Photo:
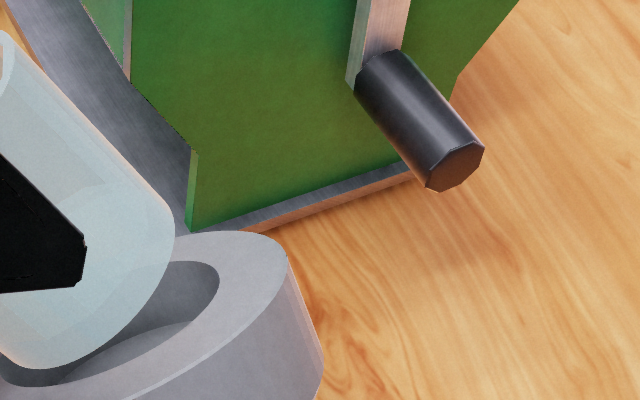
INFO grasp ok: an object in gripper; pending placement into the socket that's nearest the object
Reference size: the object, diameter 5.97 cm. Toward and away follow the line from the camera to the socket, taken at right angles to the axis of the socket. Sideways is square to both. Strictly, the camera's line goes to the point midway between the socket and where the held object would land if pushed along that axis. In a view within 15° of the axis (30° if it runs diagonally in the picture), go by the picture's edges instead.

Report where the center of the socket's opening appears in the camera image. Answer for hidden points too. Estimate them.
[110, 318]

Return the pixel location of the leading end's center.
[84, 274]

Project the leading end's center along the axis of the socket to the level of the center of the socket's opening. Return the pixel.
[102, 314]

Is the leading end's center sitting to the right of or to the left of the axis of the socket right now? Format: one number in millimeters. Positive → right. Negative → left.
-1

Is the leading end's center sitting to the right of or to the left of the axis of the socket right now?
left

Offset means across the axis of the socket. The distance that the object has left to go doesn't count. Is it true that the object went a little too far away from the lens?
Yes

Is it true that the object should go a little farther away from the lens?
No

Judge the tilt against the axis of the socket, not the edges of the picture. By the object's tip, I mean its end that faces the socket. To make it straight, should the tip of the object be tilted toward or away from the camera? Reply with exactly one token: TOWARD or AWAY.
TOWARD

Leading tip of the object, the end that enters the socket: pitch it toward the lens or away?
Toward the lens

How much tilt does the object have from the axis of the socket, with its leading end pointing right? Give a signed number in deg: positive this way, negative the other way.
+19

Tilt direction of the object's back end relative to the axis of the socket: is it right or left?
left
